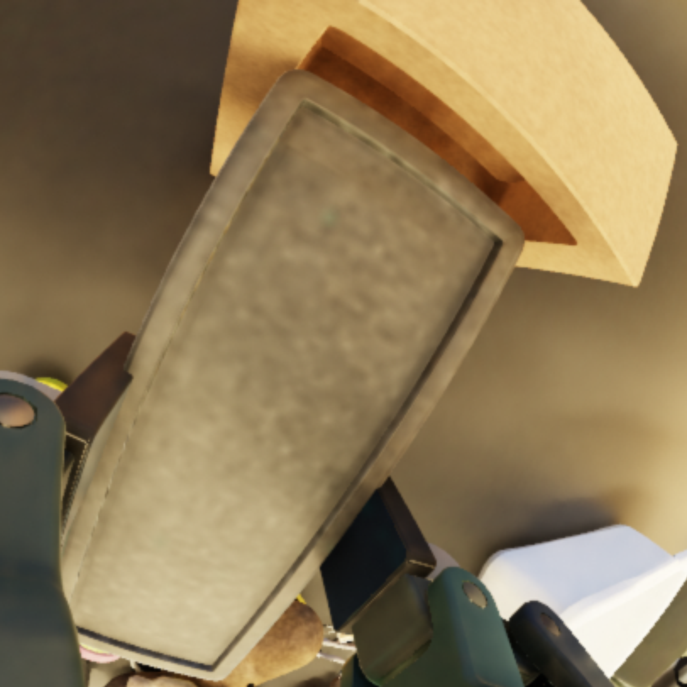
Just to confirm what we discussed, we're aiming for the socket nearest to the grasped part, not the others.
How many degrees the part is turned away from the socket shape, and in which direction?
3° counterclockwise
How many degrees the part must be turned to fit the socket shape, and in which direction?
3° clockwise
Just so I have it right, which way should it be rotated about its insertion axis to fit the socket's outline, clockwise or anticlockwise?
Clockwise
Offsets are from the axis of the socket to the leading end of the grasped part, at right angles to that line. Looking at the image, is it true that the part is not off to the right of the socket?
Yes
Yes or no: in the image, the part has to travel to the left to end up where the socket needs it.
No
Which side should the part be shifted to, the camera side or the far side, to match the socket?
The camera side, 9.2 mm.
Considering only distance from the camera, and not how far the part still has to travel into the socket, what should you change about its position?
Move it closer to the camera
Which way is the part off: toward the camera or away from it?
Away from the camera, 9.2 mm.
